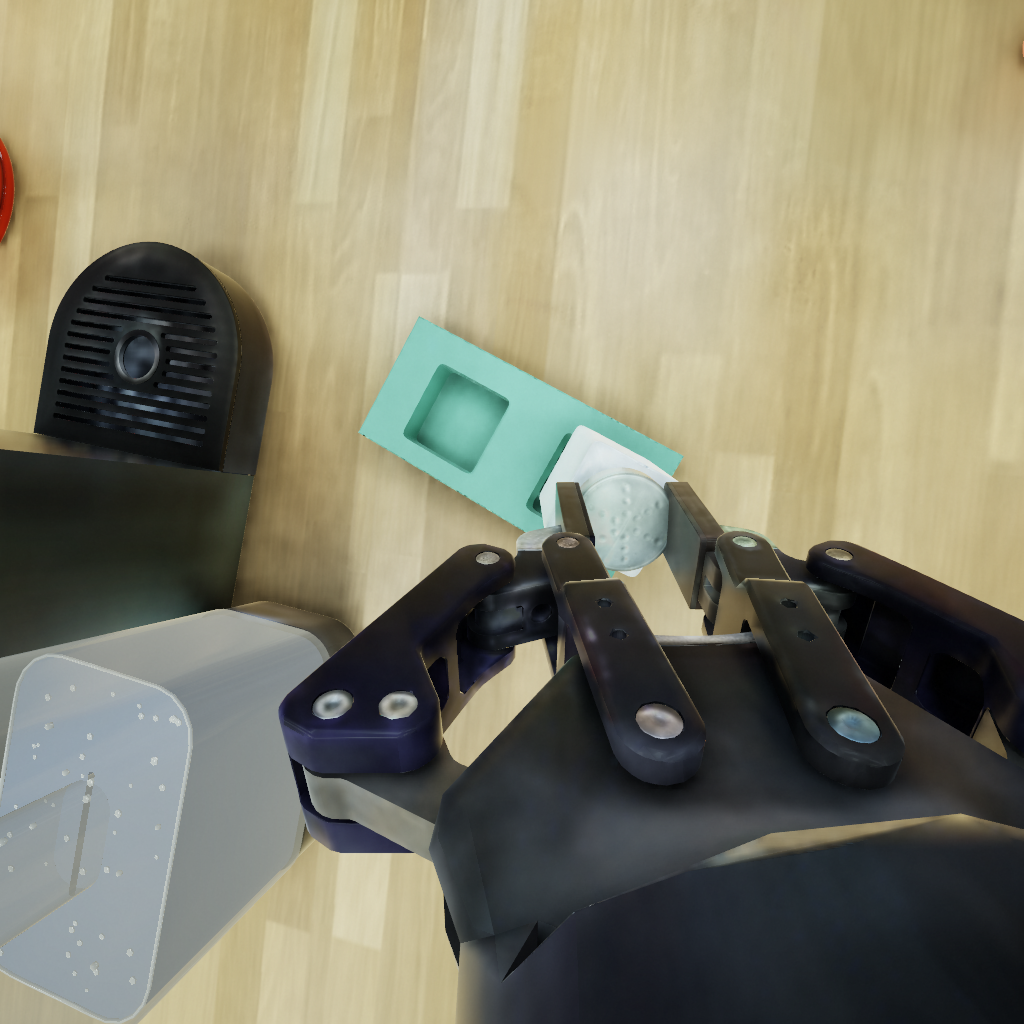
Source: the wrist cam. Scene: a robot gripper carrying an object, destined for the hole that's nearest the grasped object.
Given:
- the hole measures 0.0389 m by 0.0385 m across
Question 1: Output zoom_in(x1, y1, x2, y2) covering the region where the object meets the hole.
zoom_in(460, 330, 710, 580)
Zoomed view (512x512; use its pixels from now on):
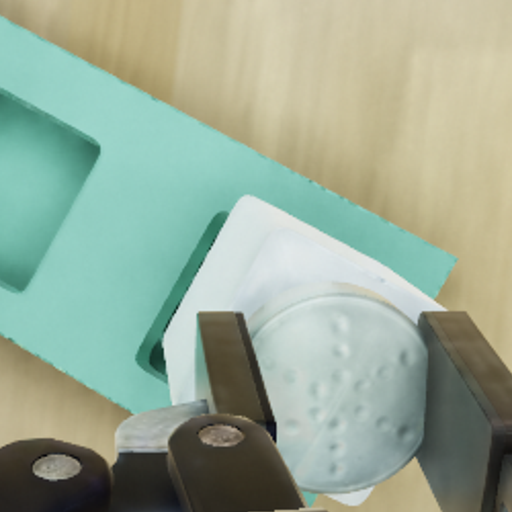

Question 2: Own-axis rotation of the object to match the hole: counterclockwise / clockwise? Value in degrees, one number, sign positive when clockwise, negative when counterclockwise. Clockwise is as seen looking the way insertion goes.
+1

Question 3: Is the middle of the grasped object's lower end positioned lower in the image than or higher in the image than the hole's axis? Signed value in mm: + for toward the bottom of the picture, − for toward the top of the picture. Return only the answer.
-4

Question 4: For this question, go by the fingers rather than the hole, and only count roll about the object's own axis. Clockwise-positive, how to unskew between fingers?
-28°

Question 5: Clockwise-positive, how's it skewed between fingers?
+28°

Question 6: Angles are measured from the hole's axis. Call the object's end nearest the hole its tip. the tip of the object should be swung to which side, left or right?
right

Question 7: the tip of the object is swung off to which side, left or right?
left

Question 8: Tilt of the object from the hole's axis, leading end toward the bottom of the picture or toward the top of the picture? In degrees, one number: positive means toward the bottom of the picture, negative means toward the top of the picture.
-15

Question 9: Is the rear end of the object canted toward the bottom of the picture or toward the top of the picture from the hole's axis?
down

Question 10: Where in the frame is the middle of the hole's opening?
x=252, y=329

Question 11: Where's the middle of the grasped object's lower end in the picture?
x=276, y=308

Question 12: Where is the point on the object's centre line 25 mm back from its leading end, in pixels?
x=295, y=336

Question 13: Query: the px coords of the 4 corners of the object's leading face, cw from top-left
x=242, y=189, x=398, y=272, x=309, y=422, x=157, y=344

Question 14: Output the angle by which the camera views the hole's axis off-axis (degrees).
6 deg

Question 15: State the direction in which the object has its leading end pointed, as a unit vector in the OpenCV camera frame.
[0.01, -0.25, 0.97]

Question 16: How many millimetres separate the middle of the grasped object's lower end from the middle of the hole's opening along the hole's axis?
Can't tell exactly from nearly end-on: about 0 to 19 mm. A look from the side would help.

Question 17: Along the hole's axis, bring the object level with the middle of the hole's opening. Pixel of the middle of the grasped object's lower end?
x=280, y=311

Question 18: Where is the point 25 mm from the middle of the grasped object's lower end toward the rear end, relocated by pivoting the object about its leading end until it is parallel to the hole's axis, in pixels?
x=267, y=299
